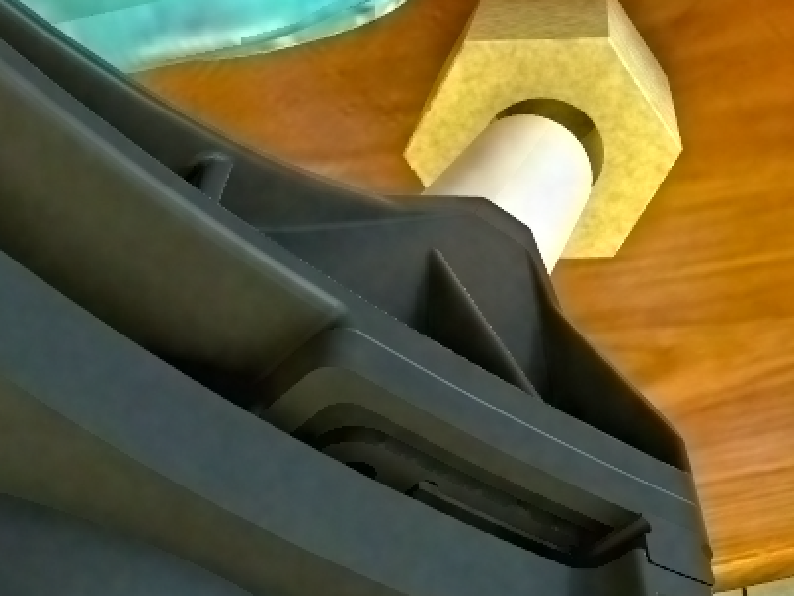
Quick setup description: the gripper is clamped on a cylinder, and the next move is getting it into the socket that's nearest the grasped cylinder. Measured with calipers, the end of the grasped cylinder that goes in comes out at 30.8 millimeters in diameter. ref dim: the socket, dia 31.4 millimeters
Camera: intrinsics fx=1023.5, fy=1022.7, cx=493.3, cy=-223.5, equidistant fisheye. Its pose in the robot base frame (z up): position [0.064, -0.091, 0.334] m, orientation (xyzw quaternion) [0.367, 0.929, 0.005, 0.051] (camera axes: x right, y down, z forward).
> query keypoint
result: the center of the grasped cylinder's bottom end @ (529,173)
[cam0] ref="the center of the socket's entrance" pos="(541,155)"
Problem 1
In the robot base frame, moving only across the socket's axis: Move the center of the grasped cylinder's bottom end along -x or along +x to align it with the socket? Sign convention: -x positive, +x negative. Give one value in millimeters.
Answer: +0.7
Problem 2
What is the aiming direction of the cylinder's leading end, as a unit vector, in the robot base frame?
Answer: [-0.07, 0.19, -0.98]
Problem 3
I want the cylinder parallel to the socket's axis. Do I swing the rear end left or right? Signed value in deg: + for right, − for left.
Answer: +11
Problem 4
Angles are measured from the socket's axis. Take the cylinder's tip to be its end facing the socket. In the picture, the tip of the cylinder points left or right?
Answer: right
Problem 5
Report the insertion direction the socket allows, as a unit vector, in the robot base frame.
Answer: [0.00, 0.00, -1.00]
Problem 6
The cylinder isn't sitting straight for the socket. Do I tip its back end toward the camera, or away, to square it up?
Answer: Away
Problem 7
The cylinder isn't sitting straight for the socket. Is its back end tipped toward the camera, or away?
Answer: Toward
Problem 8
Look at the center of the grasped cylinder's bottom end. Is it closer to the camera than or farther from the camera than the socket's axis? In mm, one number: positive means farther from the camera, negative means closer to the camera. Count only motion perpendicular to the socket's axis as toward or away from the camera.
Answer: -1.0
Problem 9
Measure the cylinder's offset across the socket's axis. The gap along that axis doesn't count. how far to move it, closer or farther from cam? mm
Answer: farther, 1.0 mm
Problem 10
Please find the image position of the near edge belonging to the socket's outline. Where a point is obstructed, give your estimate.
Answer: (548,97)
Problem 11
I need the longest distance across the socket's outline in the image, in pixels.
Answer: 126
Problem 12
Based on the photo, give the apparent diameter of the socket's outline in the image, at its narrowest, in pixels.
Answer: 111
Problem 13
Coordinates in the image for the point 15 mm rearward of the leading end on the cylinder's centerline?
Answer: (513,195)
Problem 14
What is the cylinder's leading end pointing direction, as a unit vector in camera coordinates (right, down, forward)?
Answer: [0.27, 0.04, 0.96]
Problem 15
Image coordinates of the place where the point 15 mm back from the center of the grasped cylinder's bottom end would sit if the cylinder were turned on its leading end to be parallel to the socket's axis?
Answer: (525,201)
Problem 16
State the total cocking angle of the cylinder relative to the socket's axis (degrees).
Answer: 11
